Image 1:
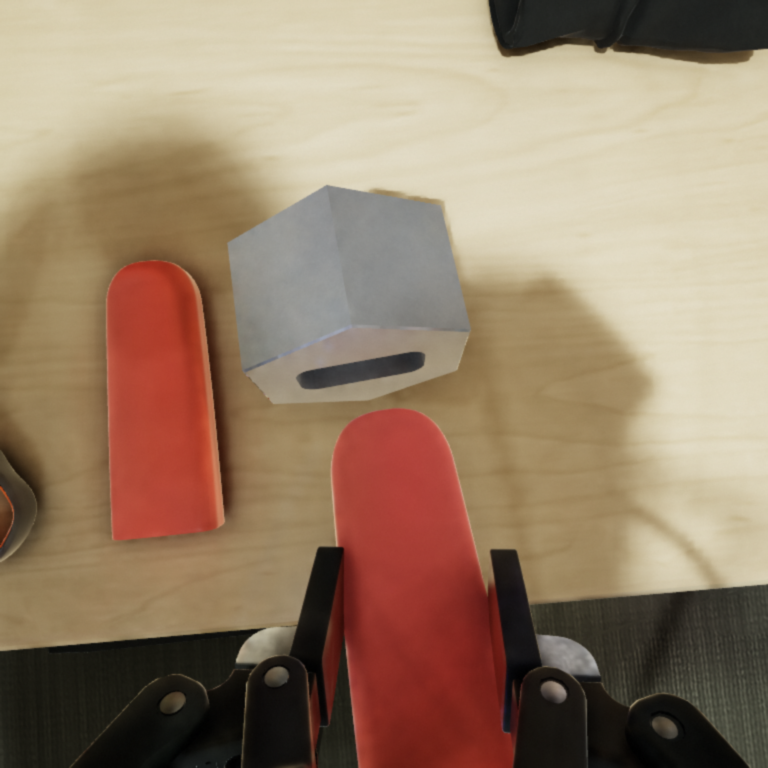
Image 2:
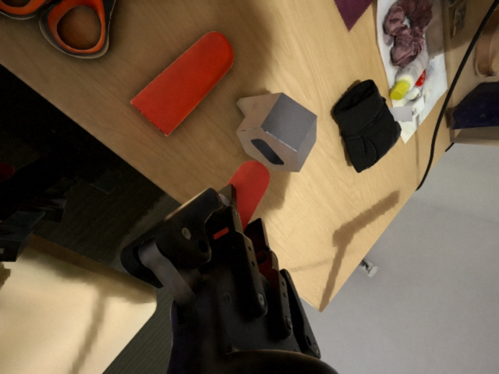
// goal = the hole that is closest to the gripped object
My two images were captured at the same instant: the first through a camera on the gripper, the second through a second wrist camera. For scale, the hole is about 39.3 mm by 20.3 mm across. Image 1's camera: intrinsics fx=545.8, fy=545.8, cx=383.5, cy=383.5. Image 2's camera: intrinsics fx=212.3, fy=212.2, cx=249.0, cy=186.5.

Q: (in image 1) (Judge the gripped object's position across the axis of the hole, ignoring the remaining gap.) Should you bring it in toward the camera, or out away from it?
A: In toward the camera

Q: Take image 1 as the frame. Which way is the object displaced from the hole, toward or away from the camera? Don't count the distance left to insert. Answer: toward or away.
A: away

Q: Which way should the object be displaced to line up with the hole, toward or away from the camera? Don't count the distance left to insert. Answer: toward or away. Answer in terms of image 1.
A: toward

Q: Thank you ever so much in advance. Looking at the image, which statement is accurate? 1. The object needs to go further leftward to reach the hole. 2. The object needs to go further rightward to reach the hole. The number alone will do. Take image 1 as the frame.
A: 1

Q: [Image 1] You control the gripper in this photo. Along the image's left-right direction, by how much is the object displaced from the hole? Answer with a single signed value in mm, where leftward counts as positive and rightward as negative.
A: -3.9 mm

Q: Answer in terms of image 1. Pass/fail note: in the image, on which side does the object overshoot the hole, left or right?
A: Right
